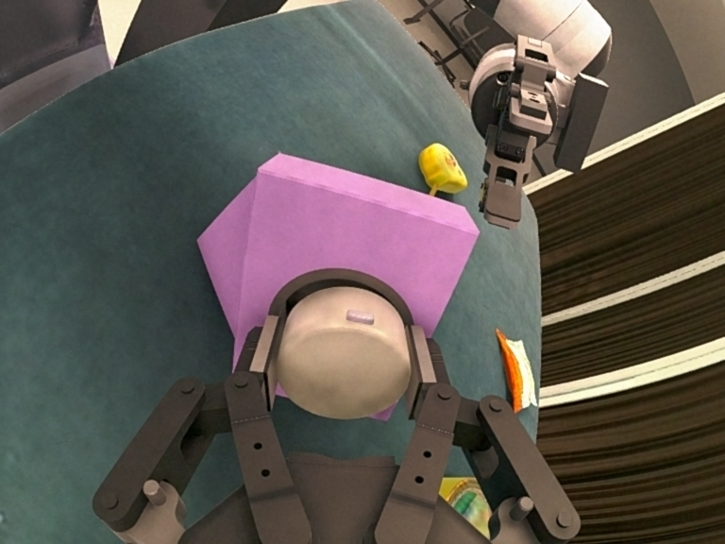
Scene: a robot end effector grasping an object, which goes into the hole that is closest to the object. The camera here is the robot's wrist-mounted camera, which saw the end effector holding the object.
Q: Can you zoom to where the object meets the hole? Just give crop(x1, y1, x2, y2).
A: crop(230, 190, 510, 470)
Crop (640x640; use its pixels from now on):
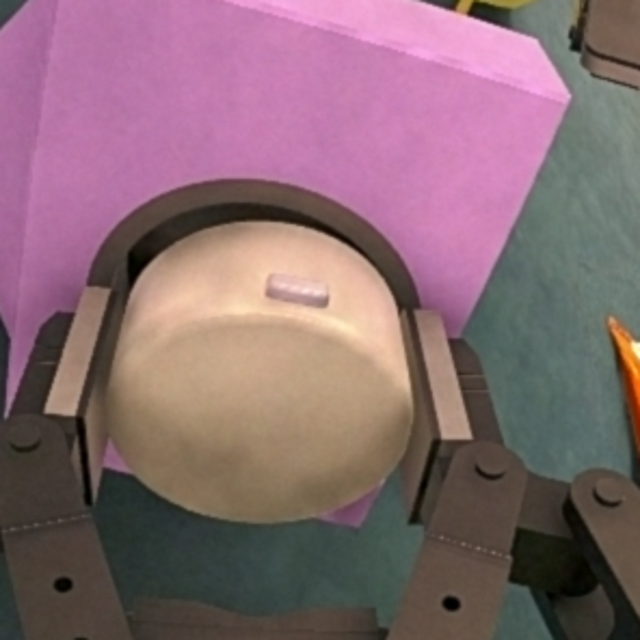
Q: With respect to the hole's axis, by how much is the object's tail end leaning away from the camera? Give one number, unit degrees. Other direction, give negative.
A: +1
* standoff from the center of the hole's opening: 3.4 mm
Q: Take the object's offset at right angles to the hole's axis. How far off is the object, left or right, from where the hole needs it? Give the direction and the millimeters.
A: 2.4 mm right
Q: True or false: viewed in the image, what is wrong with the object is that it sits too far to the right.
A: True
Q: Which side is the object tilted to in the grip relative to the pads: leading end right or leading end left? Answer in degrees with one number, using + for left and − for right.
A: 0
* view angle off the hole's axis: 39 degrees
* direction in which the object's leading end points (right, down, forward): [-0.02, -0.50, 0.87]
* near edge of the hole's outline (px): (270, 204)
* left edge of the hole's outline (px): (108, 304)
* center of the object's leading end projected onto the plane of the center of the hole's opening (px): (263, 325)
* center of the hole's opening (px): (250, 328)
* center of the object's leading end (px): (261, 336)
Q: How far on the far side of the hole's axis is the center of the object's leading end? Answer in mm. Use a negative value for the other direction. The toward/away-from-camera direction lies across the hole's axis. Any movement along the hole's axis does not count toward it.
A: -1.3
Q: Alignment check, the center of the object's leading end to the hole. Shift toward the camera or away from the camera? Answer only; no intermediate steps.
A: away
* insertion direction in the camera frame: [0.06, -0.48, 0.88]
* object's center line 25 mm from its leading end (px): (258, 426)
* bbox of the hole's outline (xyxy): [109, 202, 396, 431]
